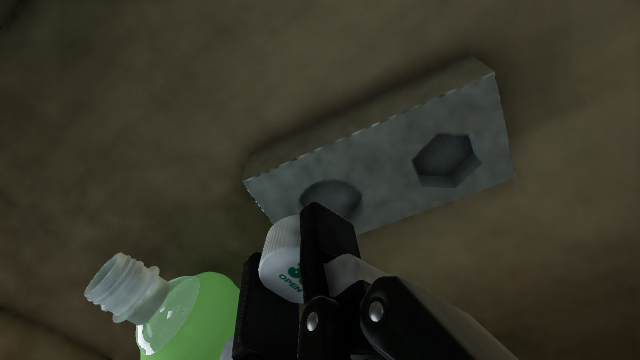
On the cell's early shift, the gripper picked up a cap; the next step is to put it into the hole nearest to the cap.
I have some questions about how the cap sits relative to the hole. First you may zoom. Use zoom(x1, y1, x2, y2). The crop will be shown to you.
zoom(220, 110, 420, 310)
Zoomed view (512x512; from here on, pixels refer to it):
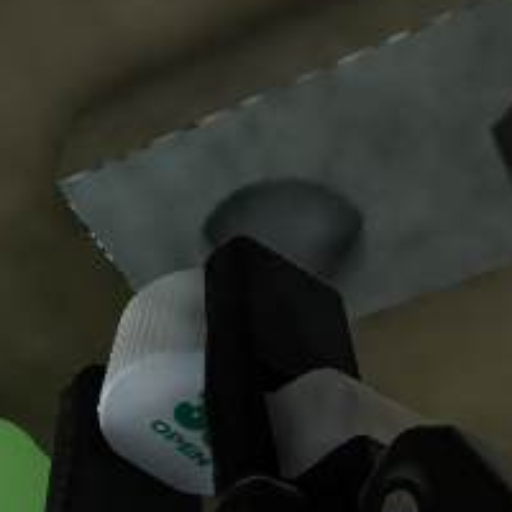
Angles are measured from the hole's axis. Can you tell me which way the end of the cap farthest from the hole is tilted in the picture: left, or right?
Left
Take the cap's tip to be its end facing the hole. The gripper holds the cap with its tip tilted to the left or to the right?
The tip is tilted to the right.
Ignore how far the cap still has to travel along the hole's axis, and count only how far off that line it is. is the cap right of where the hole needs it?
no
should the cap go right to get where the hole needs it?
yes
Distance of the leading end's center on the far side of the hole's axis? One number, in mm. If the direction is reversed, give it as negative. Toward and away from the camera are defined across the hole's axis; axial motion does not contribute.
-8
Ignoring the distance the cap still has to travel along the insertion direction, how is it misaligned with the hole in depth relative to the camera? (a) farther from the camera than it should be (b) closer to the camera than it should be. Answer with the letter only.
b
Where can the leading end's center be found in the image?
(219, 344)
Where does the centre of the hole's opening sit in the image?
(284, 248)
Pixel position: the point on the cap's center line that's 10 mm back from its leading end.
(211, 396)
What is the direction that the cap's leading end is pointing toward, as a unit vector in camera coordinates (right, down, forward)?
[0.07, -0.56, 0.82]
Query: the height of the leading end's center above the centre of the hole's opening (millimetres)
32
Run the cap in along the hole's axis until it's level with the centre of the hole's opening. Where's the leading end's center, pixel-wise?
(221, 215)
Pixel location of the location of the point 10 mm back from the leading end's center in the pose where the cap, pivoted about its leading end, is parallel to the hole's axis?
(217, 396)
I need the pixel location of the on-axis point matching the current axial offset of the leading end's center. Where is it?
(294, 379)
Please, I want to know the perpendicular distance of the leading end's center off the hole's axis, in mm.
14
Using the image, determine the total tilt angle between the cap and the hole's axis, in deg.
5
